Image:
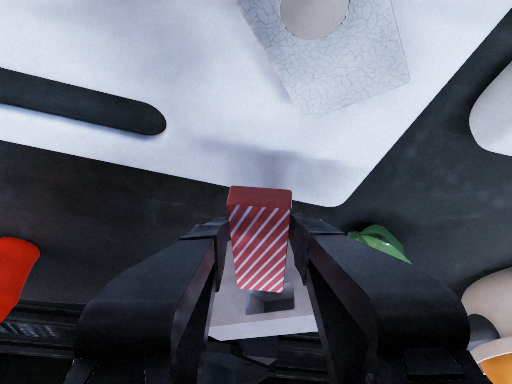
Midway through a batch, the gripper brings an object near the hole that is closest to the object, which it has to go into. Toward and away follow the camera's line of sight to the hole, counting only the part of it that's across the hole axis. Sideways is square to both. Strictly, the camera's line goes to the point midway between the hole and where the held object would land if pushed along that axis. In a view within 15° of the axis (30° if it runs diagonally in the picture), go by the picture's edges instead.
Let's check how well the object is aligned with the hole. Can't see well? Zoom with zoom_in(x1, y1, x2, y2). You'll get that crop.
zoom_in(80, 124, 340, 384)
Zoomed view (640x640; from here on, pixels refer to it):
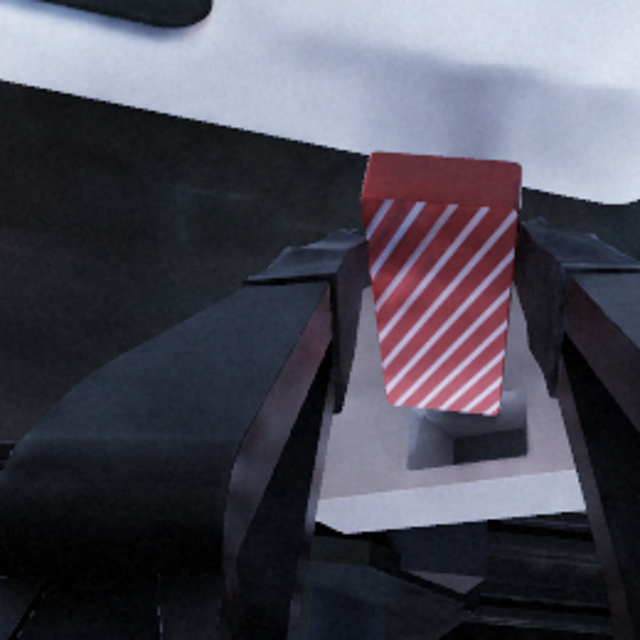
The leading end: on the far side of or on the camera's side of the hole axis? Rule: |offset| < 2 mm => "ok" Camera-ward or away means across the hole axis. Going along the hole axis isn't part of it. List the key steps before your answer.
Leading end at (444, 390), hole at (466, 430)
Gap along the axis ≈ 10.4 mm
Pushed straight in, it lands at (465, 406)
Its miss has a component of 14.0 px away from the camera
Scale that way ≈ 3.68 px/mm
Offset = 14.0 / 3.68 = 3.8 mm
=> far side
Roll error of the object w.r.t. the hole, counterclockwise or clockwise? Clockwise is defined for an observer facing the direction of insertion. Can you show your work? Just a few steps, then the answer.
Across its leading end, its midline runs from (389, 384) to (500, 395)
Matched to the hole, that would run from (389, 387) to (500, 392)
So it's rolled about 3° clockwise
=> clockwise
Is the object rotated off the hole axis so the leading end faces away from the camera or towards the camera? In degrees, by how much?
away, 20°
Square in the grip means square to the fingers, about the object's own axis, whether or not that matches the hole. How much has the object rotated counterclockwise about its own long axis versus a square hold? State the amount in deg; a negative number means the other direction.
-7
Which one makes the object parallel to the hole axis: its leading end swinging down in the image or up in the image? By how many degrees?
up, 19°
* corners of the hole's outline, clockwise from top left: (410, 407), (526, 388), (528, 455), (406, 471)
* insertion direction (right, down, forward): [0.48, 0.54, 0.69]
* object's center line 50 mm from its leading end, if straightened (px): (318, 292)
